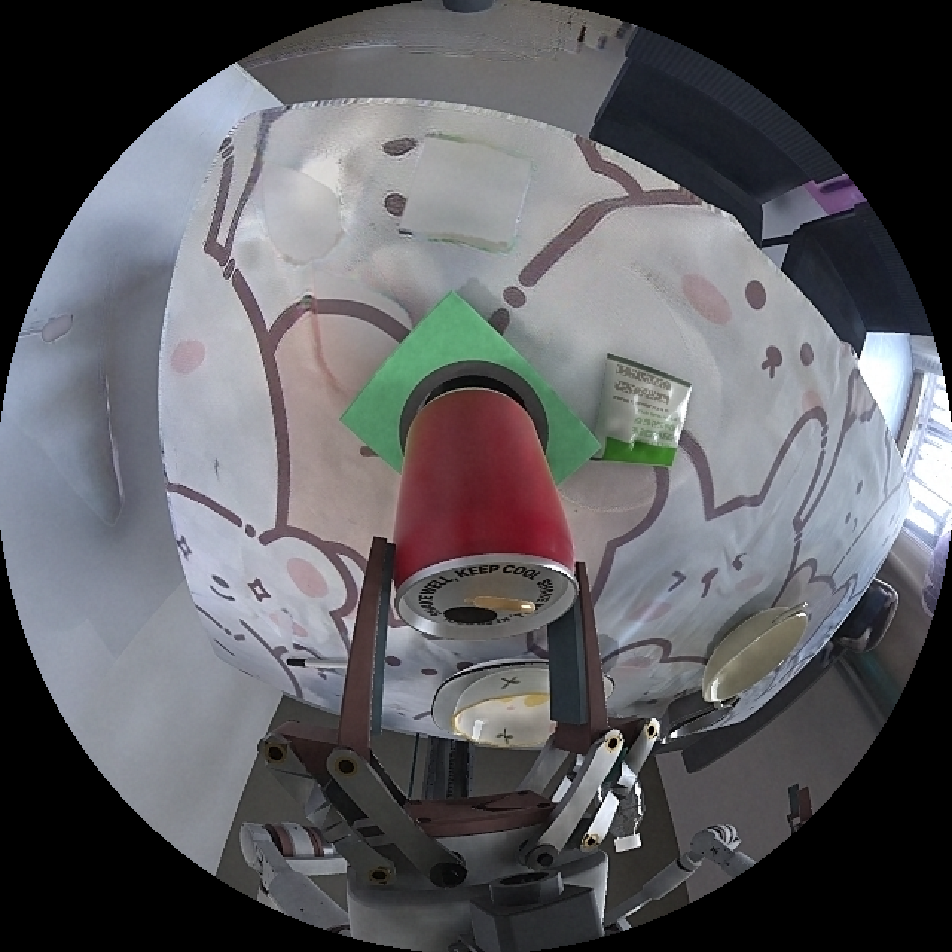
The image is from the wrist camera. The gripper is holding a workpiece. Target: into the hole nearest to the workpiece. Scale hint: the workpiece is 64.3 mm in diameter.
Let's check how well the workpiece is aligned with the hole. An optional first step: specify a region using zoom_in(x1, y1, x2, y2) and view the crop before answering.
zoom_in(250, 310, 680, 740)
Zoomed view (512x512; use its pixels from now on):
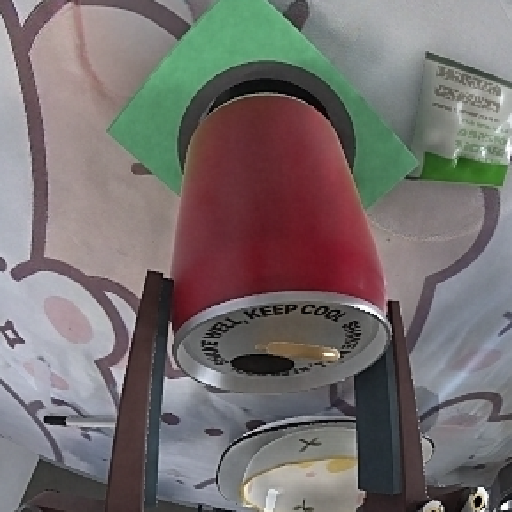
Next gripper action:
Swing the workpiece's back end 7° left and 18° towards the camera, pivoting on its leading end. Move the workpiece 0.6 mm right. Then slide it straight in.
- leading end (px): (263, 158)
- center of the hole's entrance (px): (266, 151)
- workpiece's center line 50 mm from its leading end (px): (272, 249)
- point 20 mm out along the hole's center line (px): (264, 165)
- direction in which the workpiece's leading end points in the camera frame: [-0.07, -0.67, 0.74]
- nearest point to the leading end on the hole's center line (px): (265, 159)
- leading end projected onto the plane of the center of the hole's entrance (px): (264, 150)
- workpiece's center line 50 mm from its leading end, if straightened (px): (258, 209)
